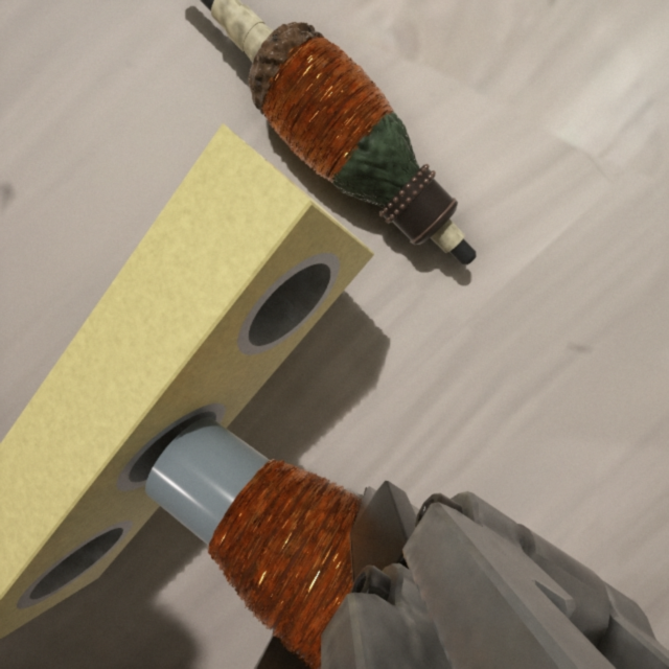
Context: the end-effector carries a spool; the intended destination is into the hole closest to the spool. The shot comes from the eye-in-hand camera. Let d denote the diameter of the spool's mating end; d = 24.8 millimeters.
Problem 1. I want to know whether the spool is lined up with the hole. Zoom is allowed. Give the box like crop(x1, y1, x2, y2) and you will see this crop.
crop(50, 289, 430, 669)
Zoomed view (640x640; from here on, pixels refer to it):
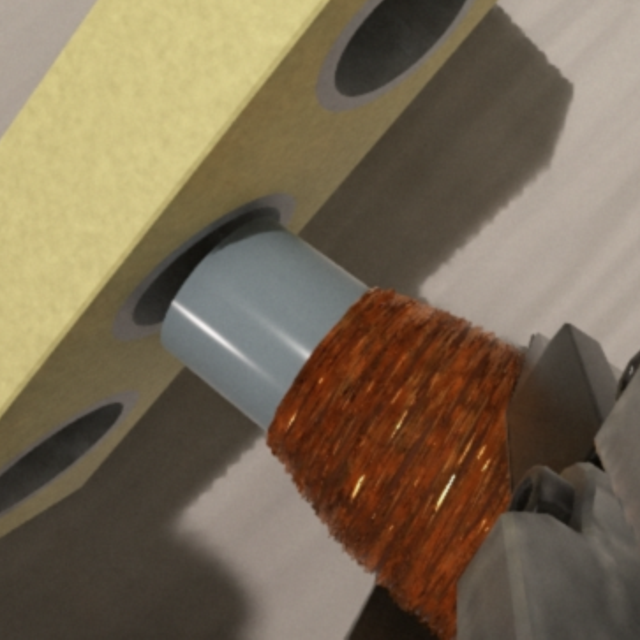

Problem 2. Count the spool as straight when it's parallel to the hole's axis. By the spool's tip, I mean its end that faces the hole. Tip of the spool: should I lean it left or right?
Right.

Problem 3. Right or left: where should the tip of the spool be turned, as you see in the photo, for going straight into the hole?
right

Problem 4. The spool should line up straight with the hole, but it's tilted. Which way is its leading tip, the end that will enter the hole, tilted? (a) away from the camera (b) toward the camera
a

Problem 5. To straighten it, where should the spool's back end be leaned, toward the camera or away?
It should be leaned away from the camera.
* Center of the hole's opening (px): (211, 265)
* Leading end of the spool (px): (223, 282)
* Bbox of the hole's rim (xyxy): [132, 206, 280, 326]
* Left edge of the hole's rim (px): (136, 324)
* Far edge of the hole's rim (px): (225, 283)
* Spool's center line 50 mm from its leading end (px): (479, 480)
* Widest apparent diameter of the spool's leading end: 169 px
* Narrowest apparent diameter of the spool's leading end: 56 px
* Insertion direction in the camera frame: [-0.69, -0.68, 0.25]
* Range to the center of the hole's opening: 12.7 cm
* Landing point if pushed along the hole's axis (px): (210, 265)
